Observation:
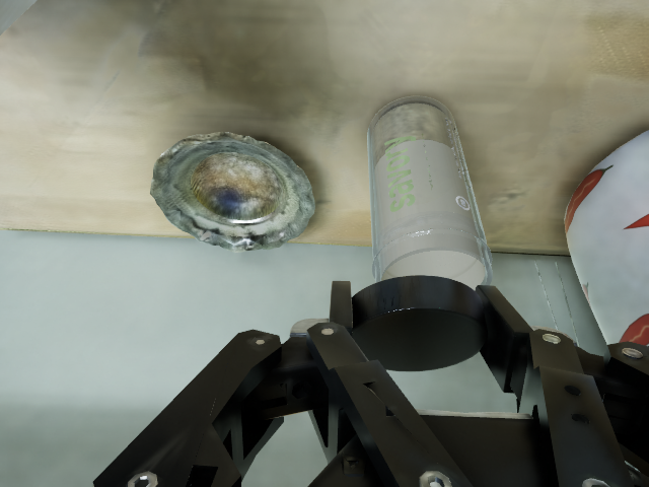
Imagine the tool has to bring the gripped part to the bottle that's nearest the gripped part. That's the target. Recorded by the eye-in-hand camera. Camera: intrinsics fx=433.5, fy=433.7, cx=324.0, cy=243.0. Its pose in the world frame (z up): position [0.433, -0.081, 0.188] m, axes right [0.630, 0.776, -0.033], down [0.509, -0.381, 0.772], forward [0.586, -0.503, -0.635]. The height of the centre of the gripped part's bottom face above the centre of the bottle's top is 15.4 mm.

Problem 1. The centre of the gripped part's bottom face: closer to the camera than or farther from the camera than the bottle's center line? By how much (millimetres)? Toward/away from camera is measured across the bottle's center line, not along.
closer, 4 mm
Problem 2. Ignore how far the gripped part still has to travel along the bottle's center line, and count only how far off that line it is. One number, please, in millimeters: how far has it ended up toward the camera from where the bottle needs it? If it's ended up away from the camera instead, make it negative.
+4 mm
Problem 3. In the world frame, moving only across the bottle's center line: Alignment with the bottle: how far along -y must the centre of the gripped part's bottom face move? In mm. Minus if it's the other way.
-7
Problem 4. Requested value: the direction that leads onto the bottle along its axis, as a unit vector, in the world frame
[0.00, 0.00, -1.00]
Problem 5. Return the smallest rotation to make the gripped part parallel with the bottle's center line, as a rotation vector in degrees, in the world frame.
[0, -1, 0]
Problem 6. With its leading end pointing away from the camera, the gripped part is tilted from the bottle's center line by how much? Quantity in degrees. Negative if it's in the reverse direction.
-1
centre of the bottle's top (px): [432, 282]
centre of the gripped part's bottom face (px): [411, 313]
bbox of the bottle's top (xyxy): [375, 246, 493, 312]
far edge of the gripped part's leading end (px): [416, 343]
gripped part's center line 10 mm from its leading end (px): [414, 337]
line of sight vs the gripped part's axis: 61°
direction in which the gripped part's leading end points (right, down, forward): [0.03, -0.78, 0.63]
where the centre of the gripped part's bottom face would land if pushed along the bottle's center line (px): [407, 279]
